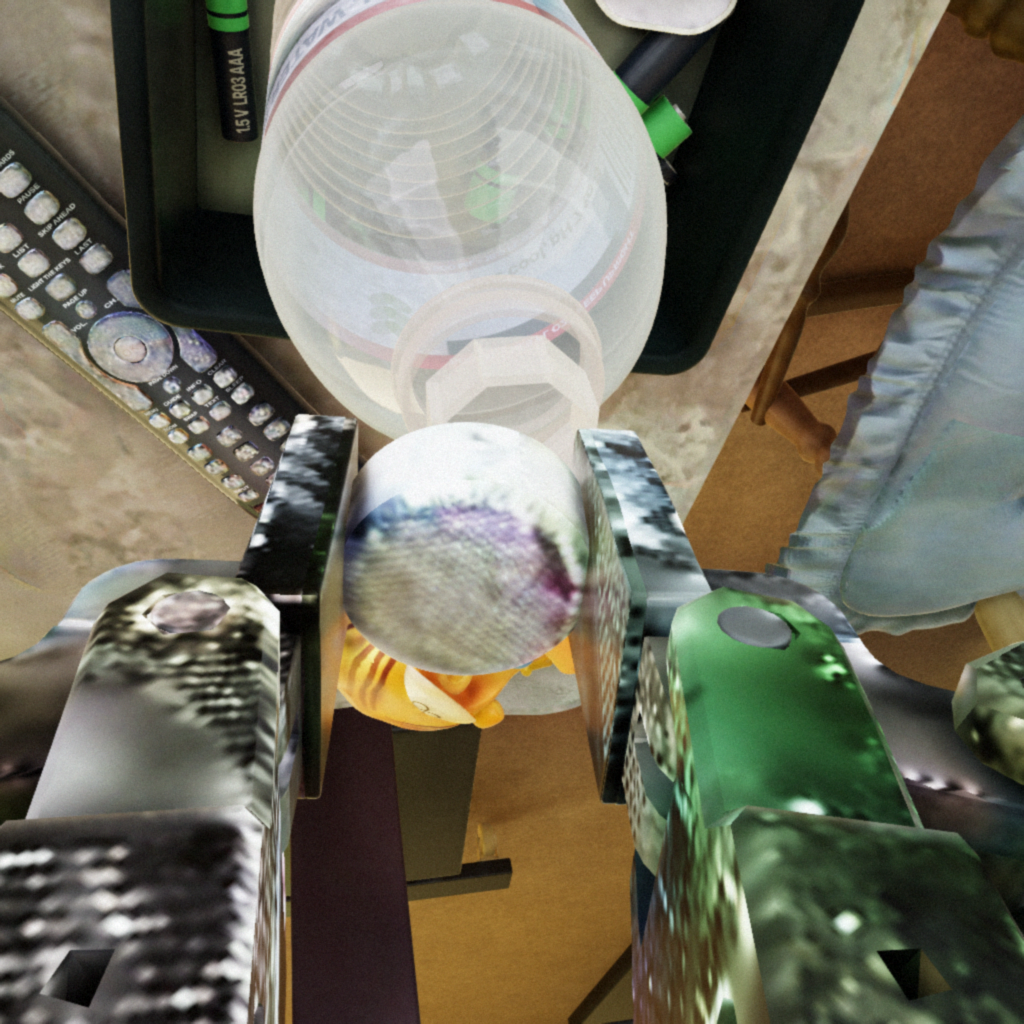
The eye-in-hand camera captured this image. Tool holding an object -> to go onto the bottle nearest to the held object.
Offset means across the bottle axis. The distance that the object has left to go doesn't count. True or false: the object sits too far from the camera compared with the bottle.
False
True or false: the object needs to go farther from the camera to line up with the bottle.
True
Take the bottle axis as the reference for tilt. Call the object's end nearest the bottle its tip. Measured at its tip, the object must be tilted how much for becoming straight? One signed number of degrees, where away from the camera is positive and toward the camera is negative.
-10°
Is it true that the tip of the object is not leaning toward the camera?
Yes
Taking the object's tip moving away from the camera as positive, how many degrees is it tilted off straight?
10°
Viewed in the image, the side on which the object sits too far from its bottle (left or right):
Left
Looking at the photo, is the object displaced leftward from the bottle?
Yes
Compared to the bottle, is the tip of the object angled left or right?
Right.
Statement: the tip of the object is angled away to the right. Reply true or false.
true
